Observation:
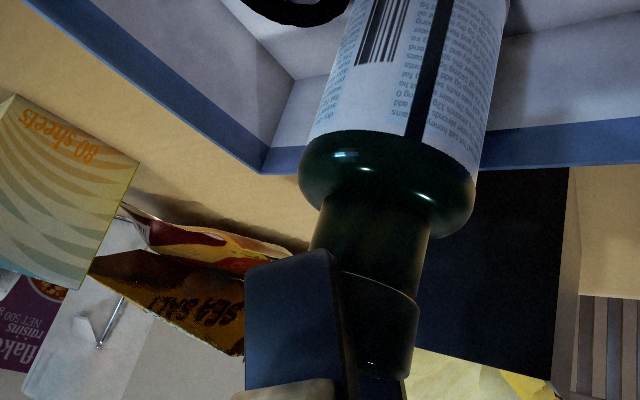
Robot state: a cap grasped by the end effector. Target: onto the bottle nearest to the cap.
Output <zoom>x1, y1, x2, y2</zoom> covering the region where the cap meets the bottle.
<zoom>220, 140, 450, 370</zoom>
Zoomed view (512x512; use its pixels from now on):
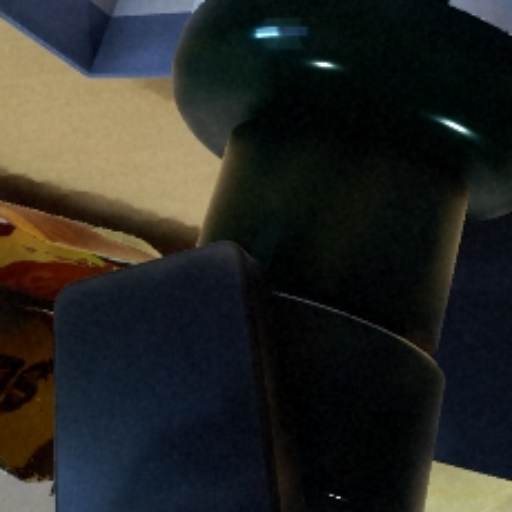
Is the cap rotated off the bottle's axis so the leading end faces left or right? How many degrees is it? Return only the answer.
left, 1 degree
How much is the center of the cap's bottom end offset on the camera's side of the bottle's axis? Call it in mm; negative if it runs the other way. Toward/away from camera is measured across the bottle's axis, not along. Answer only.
+0.3
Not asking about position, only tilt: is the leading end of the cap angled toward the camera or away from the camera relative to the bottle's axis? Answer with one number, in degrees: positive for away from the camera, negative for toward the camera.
+4
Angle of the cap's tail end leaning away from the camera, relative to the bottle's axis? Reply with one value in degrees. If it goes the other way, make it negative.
-4
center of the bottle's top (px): (308, 317)
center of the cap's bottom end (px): (279, 337)
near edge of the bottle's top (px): (317, 290)
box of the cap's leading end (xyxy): [121, 274, 446, 390]
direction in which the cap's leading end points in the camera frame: [0.27, -0.88, 0.40]
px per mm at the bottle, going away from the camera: 1.6
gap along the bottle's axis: 3.3 mm
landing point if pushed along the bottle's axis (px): (286, 310)
